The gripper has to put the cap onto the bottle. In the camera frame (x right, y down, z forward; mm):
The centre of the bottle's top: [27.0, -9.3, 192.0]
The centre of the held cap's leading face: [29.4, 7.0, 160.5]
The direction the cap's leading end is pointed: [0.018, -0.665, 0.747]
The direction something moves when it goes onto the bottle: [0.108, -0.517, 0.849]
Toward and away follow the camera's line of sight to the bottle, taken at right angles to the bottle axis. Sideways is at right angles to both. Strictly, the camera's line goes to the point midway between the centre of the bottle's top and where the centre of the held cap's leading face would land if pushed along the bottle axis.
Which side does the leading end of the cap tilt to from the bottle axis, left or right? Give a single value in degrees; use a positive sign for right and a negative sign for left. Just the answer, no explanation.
-4
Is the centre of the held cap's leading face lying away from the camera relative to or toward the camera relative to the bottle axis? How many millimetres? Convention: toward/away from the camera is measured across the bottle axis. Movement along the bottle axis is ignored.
2 mm toward
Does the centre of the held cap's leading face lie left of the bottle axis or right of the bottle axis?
Right
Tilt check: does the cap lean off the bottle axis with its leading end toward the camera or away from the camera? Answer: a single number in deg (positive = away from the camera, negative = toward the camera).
-11
